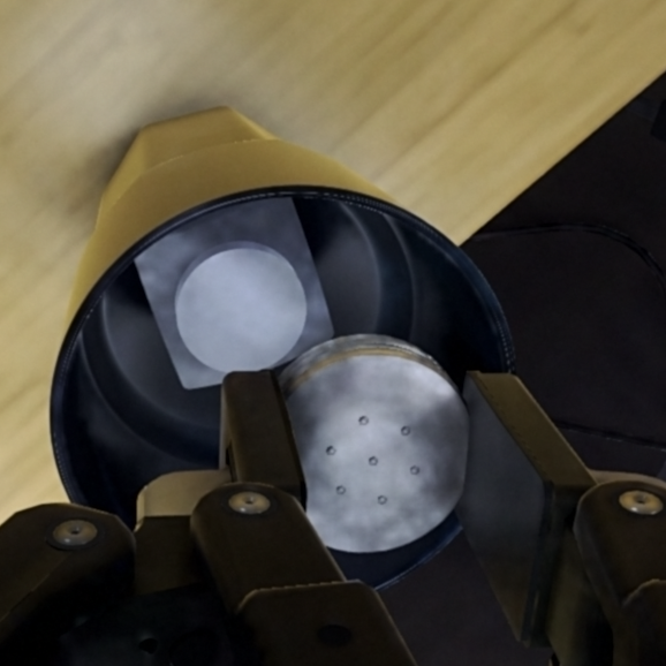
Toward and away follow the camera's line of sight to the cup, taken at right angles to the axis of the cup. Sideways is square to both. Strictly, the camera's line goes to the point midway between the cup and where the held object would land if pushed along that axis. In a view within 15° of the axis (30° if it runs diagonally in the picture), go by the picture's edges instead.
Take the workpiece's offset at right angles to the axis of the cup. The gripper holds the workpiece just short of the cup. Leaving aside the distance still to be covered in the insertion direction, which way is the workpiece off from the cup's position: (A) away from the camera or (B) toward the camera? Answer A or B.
B
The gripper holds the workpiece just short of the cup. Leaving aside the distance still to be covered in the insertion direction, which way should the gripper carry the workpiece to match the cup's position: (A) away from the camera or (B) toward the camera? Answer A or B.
A
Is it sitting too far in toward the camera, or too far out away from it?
Too far in toward the camera
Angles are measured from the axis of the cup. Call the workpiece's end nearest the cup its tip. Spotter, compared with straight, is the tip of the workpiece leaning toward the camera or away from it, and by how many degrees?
Away from the camera, 6°
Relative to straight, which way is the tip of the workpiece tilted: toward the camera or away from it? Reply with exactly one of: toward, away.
away
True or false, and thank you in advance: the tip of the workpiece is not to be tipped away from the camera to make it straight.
True
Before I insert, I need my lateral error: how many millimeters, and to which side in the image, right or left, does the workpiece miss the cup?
9.3 mm, right
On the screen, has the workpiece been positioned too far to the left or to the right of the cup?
It has been positioned too far to the right.
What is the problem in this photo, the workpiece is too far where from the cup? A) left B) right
B
